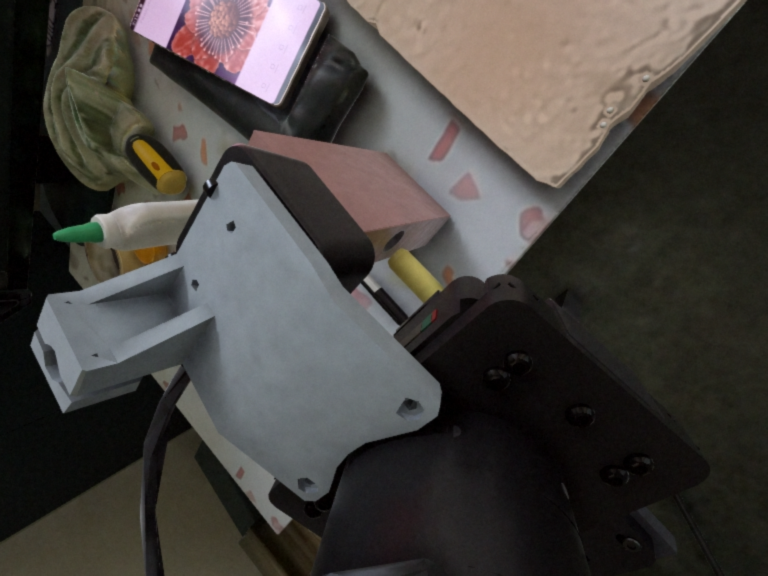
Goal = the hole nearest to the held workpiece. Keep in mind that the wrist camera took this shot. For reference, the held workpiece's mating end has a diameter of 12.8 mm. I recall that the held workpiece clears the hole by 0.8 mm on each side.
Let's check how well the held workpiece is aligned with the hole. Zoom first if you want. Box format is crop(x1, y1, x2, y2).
crop(340, 220, 450, 330)
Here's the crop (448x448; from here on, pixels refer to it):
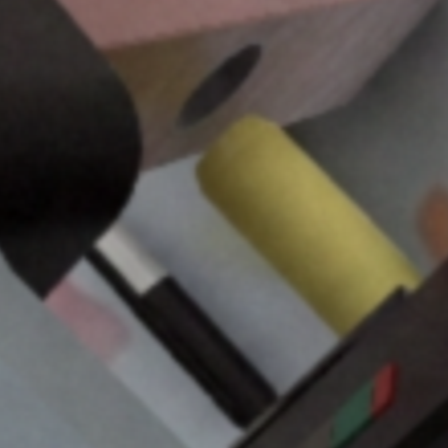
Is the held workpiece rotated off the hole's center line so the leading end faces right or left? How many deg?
0°
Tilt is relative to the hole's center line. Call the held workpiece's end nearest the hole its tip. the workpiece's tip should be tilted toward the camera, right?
no
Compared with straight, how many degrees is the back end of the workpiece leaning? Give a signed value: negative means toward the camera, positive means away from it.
+5°
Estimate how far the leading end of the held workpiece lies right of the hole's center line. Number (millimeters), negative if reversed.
-4.5
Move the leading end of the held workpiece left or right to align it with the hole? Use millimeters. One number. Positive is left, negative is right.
-4.5
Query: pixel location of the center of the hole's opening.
[219, 86]
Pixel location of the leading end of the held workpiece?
[222, 143]
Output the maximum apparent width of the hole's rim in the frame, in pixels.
116 px
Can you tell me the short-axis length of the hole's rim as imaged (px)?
30 px
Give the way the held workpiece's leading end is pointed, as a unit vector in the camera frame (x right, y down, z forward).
[-0.68, -0.72, 0.11]
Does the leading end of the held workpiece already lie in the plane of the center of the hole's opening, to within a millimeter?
No
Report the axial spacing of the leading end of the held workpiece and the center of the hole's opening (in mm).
4.8 mm
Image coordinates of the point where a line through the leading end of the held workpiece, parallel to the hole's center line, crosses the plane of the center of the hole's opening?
[197, 116]
